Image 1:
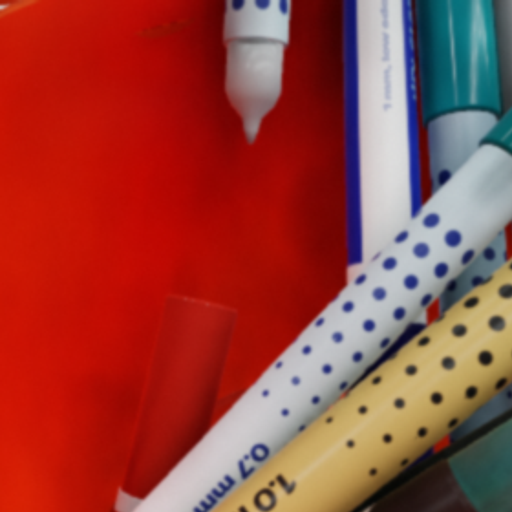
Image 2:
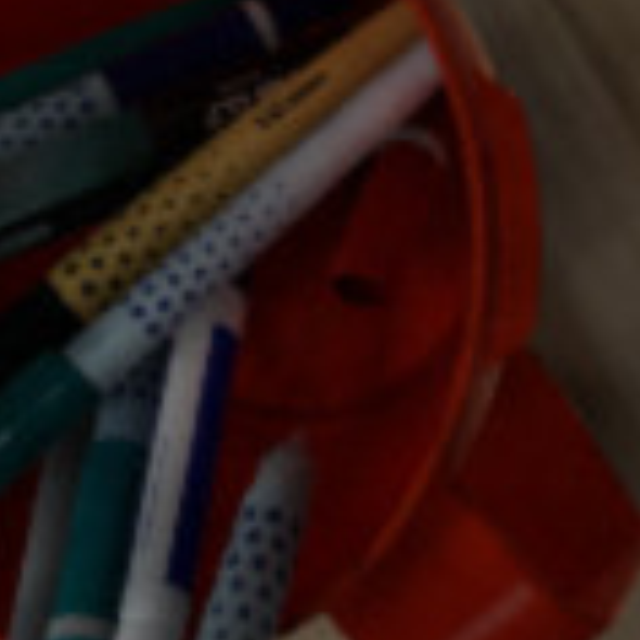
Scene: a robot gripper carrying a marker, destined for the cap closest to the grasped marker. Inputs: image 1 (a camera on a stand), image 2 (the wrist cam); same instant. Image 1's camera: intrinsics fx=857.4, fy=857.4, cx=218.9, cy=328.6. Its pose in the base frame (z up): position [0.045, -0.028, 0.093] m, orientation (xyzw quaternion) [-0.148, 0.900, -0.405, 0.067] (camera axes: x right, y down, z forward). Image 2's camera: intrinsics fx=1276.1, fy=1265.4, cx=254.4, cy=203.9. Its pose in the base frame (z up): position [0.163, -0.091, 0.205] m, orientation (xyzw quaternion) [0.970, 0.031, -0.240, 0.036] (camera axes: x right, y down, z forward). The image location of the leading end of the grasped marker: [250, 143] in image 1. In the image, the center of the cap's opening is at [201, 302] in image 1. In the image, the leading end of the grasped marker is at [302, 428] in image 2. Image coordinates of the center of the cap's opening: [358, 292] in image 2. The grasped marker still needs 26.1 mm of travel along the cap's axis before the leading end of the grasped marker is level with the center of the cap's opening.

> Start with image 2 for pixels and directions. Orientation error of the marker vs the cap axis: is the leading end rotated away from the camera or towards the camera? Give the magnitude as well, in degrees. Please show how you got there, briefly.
If it were straight, the marker would be seen about 64° from end-on
It's seen about 53° from end-on
Its tail end leans 64 - 53 = 11° towards the camera, so its leading end points away from the camera
=> 11 deg away

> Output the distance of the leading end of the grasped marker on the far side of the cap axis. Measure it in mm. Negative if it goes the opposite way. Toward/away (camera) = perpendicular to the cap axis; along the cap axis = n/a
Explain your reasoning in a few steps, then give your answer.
Image 2: leading end at [302, 428], cap at [358, 292]
Image 1: leading end at [250, 143], cap at [201, 302]
Let g be the gap along the axis, d the offset away from image 2's camera, and s the offset to the right in image 2
s ≈ -0.1 mm
In image 2 it looks 23.4 mm out along the axis: 0.84 g + 0.54 d = 23.4
In image 1 it looks 26.0 mm out along the axis: 1.0 g - 0.04 d - 0.04 s = 26.0
Solving: g = 26.1 mm, d = 2.7 mm
=> 2.7

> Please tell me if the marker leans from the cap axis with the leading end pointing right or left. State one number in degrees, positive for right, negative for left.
-4
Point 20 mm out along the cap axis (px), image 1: [231, 176]
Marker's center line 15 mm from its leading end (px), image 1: [255, 45]
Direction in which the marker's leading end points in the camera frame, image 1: [-0.05, 1.00, 0.08]
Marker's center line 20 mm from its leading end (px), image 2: [269, 533]
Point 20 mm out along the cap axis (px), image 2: [318, 390]
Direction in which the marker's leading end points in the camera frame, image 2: [0.27, -0.64, 0.72]
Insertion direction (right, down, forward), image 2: [0.36, -0.74, 0.56]
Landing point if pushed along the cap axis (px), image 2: [354, 299]
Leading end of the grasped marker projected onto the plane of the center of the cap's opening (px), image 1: [212, 305]
